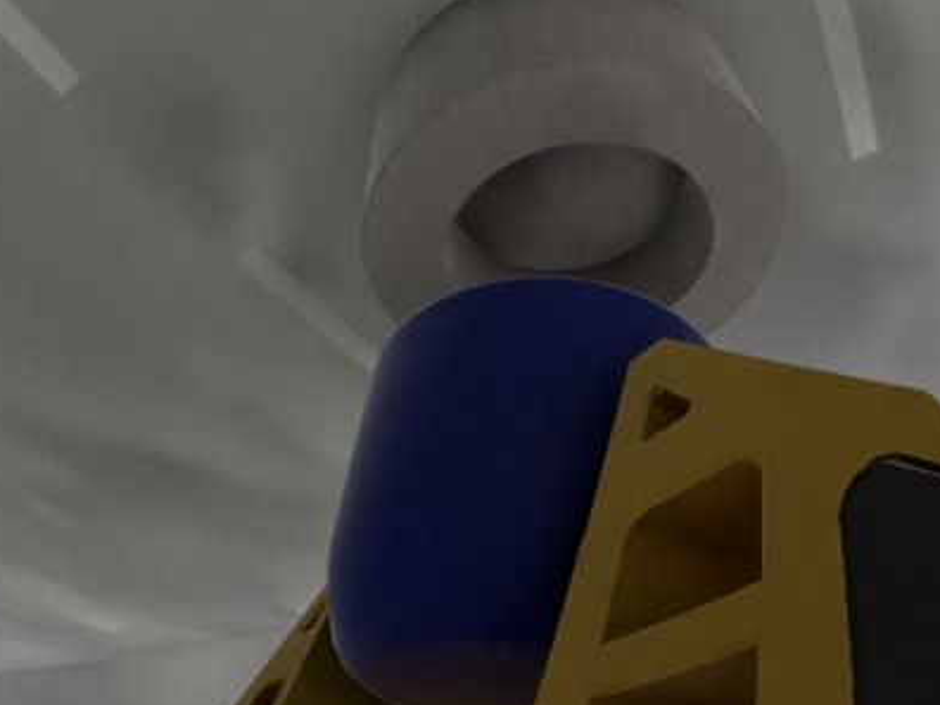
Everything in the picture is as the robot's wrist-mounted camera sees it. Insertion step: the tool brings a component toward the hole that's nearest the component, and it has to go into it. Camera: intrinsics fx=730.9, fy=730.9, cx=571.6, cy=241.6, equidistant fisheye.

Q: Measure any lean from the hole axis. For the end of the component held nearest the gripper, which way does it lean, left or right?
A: left
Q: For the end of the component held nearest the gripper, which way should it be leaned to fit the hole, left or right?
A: right
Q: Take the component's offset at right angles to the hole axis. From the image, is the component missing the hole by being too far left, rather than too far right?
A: Yes
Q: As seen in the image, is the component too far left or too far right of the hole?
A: Too far left
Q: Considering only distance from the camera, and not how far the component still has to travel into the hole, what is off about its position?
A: It is too close to the camera
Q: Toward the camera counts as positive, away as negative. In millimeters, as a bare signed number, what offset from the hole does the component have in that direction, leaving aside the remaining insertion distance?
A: 8.1
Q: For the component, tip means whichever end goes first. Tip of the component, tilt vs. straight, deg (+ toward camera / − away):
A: -5.5°
